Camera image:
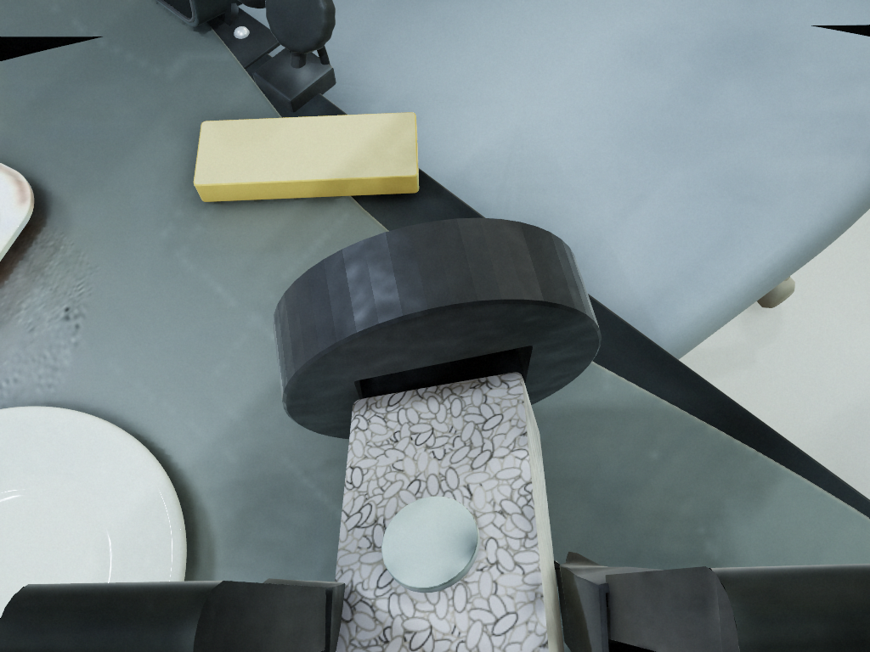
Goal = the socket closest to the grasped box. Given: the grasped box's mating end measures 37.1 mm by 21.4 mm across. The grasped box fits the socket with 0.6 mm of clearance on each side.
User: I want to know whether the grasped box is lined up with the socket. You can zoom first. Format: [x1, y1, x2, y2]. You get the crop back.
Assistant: [260, 232, 680, 652]
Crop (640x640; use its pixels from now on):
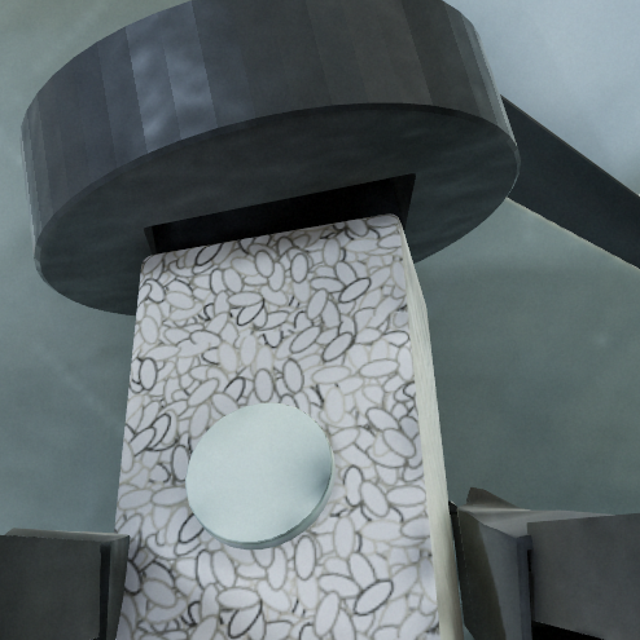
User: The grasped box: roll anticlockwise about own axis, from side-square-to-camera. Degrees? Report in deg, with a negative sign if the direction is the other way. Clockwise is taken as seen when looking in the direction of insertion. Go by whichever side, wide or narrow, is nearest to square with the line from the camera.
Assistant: 14.5
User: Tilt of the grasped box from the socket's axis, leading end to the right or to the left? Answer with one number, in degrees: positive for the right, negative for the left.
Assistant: 9.6
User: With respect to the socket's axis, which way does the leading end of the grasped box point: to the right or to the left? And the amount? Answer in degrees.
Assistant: right, 9.6°
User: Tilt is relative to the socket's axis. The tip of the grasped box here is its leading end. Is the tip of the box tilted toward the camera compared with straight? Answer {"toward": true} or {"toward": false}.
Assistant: {"toward": false}
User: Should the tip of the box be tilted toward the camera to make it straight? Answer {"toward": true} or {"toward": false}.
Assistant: {"toward": true}
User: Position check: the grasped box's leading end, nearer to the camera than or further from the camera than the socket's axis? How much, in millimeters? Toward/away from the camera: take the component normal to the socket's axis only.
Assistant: further, 2.7 mm
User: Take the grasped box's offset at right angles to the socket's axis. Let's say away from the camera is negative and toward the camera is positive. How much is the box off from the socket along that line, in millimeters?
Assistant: -2.7 mm
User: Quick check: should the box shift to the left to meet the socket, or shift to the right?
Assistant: It should shift to the right.
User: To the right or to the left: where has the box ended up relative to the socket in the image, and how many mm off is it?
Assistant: To the left, 0.9 mm
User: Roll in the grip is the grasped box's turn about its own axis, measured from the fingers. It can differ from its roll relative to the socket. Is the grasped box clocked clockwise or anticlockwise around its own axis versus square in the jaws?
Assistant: anticlockwise
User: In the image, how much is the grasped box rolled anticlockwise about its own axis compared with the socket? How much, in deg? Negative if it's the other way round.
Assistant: 11.9
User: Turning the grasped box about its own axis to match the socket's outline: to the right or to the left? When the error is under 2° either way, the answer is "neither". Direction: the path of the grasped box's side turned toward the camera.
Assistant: right
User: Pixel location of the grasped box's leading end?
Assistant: [286, 278]
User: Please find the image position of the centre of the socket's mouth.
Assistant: [282, 230]
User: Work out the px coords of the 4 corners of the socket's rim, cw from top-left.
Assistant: [142, 227], [416, 172], [404, 232], [161, 282]
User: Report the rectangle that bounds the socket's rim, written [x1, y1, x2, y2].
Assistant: [142, 172, 416, 282]
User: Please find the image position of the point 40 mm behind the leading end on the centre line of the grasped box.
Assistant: [289, 542]
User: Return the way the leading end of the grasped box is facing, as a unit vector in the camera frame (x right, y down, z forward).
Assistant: [0.00, -0.72, 0.70]
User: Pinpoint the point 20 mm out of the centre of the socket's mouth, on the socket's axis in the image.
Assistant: [312, 362]
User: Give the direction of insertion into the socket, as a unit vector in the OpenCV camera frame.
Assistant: [-0.20, -0.88, 0.44]
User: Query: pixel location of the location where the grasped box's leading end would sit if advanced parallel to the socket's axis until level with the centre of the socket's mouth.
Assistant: [277, 238]
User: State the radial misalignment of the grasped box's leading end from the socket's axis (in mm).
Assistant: 2.8 mm
